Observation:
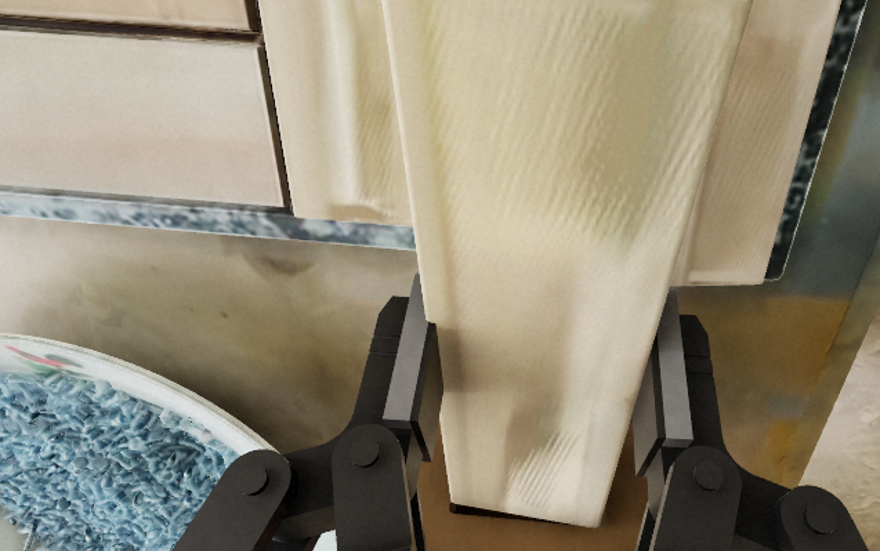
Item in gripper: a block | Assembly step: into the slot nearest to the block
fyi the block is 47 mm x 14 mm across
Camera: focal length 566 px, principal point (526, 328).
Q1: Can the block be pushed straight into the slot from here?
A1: No. Roll the block 4.9° anticlockwise, as seen from its tail end. Then push it straight in.
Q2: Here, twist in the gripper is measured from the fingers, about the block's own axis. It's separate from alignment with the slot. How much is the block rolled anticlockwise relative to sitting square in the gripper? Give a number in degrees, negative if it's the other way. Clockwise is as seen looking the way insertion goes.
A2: -6.4
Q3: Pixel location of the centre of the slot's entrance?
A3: (528, 496)
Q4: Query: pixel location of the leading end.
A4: (527, 495)
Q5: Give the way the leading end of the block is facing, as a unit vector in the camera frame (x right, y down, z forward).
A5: [-0.03, 0.69, 0.73]
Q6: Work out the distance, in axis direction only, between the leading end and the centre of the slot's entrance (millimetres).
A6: 0.2
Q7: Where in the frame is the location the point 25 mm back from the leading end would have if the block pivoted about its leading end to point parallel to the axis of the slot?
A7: (530, 454)
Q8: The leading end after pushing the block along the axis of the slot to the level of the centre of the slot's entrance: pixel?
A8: (527, 495)
